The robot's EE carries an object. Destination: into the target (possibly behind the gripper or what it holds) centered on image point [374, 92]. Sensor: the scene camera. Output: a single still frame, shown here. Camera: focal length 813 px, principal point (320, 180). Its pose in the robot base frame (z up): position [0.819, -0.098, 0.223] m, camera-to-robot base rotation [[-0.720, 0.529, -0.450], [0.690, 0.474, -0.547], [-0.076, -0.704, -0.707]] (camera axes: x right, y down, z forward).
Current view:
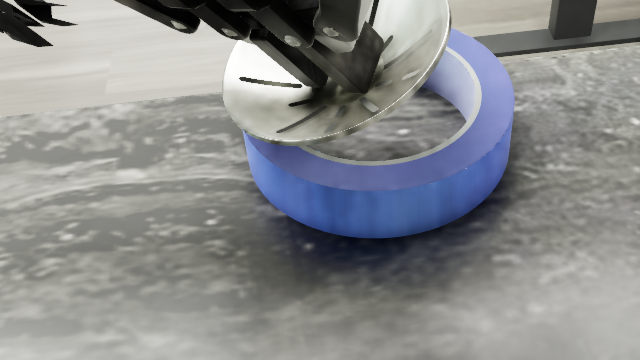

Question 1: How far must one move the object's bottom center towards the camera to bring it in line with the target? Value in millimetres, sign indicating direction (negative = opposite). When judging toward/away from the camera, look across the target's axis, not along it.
-12
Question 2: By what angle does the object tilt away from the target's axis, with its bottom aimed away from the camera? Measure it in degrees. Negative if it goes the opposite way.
6
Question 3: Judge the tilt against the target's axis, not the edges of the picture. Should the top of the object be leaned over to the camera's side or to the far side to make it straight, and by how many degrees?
To the far side, 6 degrees.
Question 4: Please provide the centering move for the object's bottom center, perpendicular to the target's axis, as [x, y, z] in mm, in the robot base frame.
[-14.8, -2.2, 0.0]
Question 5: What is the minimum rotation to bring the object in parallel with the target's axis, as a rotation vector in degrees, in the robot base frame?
[-9, -18, 0]
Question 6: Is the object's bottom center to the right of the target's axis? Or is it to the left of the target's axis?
left
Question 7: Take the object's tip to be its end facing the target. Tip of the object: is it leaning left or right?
Right.
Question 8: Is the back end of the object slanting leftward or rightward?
It slants leftward.
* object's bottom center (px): (349, 78)
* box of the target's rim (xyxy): [275, 34, 475, 161]
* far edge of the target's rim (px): (370, 33)
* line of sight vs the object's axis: 49°
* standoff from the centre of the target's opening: 17 mm
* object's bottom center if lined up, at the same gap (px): (373, 56)
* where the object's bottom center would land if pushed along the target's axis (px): (351, 113)
